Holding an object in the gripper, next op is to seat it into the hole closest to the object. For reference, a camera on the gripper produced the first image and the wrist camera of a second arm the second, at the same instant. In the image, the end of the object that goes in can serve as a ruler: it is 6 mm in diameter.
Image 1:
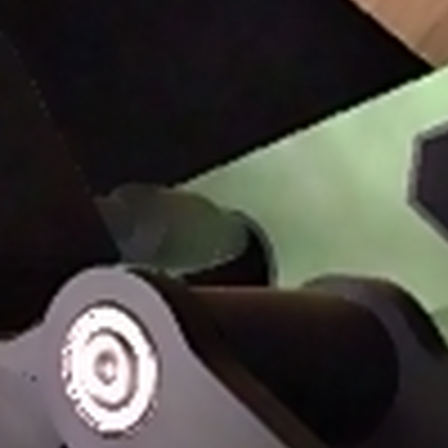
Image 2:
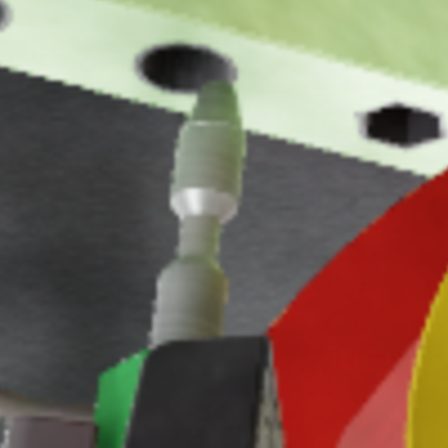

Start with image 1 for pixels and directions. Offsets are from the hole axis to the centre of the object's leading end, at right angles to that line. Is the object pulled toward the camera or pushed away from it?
pulled

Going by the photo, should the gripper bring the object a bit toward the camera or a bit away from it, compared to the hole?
A bit away from the camera, 2.1 mm.

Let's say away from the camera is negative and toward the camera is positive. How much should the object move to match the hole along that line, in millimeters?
-2.1 mm

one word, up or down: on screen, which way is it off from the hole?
up

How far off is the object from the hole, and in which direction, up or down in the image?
2.7 mm up

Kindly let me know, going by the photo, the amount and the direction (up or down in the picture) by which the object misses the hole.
Up, 2.7 mm
